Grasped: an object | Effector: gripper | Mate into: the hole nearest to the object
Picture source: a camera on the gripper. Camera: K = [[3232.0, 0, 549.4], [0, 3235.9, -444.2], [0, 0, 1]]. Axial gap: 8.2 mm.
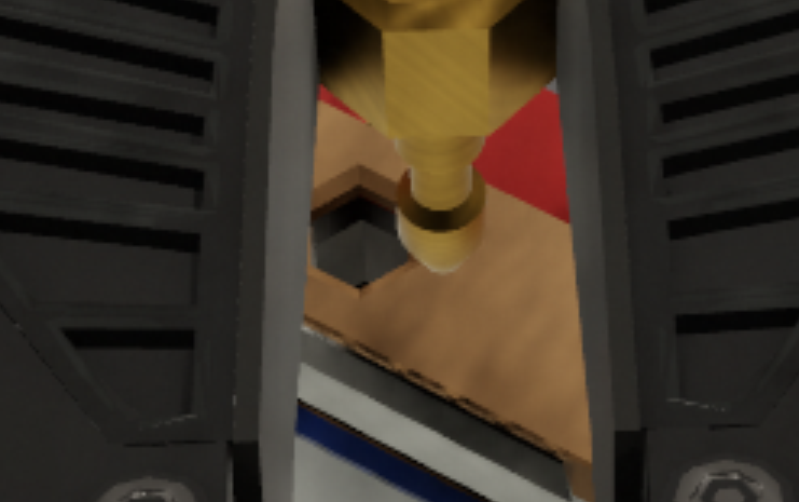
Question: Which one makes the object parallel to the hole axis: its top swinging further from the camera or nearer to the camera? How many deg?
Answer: Nearer, 9°

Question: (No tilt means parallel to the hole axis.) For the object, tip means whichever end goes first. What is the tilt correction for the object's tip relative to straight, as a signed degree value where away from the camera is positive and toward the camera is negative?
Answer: +9°

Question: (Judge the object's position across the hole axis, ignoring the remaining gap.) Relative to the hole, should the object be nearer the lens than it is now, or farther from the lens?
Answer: Farther

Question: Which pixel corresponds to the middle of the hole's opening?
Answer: [358, 230]

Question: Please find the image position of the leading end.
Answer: [443, 258]

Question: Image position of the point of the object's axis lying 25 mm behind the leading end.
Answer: [436, 34]

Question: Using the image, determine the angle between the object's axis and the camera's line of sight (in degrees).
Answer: 33°

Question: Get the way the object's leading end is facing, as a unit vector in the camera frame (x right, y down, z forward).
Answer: [-0.01, 0.71, 0.70]

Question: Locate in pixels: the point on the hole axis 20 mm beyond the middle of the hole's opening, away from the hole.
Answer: [348, 102]

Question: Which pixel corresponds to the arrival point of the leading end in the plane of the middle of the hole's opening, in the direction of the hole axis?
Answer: [444, 307]

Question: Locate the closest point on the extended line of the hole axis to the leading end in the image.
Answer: [354, 180]
